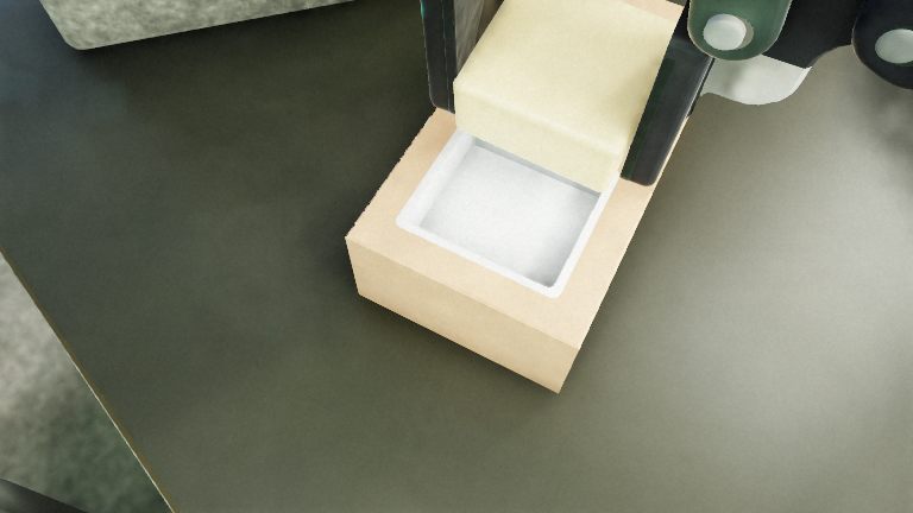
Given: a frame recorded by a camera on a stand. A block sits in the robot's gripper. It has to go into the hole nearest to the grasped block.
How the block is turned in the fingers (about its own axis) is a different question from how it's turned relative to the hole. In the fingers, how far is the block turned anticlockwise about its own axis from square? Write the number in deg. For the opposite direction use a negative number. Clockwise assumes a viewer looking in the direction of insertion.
-2
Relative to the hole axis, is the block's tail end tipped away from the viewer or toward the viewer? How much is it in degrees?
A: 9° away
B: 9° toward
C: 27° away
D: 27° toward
B
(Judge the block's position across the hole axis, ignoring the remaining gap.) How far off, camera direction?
12.9 mm too far from the camera.
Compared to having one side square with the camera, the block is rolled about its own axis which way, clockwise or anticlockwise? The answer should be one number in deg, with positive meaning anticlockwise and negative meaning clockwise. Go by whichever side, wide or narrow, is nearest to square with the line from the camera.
-16
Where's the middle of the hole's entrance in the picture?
(510, 197)
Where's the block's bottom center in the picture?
(560, 102)
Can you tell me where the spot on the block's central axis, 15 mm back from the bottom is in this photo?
(569, 56)
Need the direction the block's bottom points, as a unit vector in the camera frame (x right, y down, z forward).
[0.04, 0.35, 0.94]
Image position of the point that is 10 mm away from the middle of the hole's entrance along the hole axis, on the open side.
(514, 169)
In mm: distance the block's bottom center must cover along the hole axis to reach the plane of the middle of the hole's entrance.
16.8 mm
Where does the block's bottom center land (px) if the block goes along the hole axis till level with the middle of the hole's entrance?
(549, 154)
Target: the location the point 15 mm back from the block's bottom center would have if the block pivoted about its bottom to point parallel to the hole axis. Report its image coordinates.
(573, 46)
